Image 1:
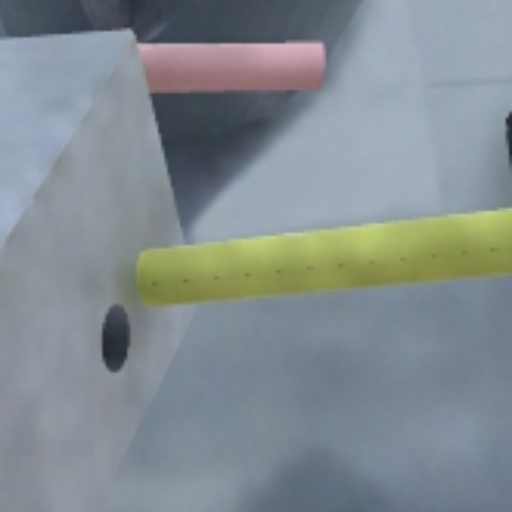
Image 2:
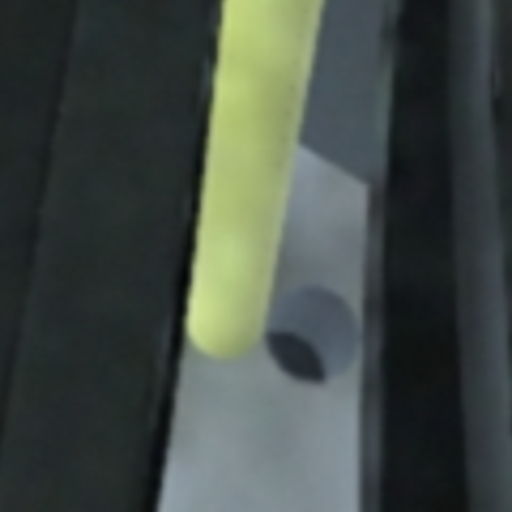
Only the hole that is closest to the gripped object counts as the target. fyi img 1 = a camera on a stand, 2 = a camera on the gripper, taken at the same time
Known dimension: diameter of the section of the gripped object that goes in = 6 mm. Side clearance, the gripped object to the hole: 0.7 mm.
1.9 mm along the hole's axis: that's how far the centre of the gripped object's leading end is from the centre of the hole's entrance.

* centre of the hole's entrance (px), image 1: (115, 338)
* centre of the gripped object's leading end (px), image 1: (146, 279)
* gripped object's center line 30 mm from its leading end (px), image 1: (438, 249)
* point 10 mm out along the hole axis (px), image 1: (204, 342)
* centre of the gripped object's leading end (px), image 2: (224, 318)
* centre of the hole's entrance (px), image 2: (313, 334)
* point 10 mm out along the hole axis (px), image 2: (335, 306)
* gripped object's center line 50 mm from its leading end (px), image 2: (245, 163)
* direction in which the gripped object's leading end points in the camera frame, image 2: [0.03, 0.34, 0.94]
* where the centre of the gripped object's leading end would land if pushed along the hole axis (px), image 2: (221, 323)
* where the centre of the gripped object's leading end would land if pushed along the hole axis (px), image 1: (130, 278)

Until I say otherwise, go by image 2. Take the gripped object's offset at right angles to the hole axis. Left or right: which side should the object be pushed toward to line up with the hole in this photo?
right

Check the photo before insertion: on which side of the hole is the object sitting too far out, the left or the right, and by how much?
The left, 6.9 mm

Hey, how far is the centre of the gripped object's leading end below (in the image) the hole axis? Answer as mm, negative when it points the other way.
-0.7

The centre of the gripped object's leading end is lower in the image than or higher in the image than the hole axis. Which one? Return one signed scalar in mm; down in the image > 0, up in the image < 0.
-0.7

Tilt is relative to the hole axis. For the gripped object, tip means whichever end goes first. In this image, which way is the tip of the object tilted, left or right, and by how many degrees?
Right, 7 degrees

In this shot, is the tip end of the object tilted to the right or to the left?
It's tilted to the right.

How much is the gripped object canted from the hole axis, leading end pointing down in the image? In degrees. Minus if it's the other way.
-1

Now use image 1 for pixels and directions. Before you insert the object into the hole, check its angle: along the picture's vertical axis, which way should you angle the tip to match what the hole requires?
Up

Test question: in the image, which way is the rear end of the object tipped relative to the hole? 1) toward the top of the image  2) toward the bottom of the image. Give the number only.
1
